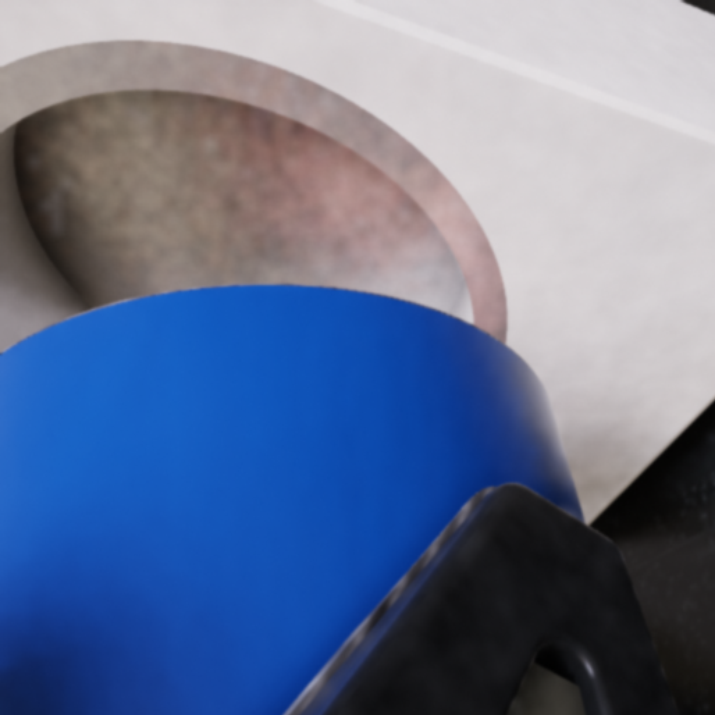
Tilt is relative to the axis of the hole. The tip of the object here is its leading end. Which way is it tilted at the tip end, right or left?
left

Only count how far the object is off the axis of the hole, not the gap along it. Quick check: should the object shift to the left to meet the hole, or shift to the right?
It should shift to the left.

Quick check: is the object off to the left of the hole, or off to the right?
It's off to the right.

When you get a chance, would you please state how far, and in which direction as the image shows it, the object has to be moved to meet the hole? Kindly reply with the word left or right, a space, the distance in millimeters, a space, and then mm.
left 12.2 mm

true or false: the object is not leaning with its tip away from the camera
true
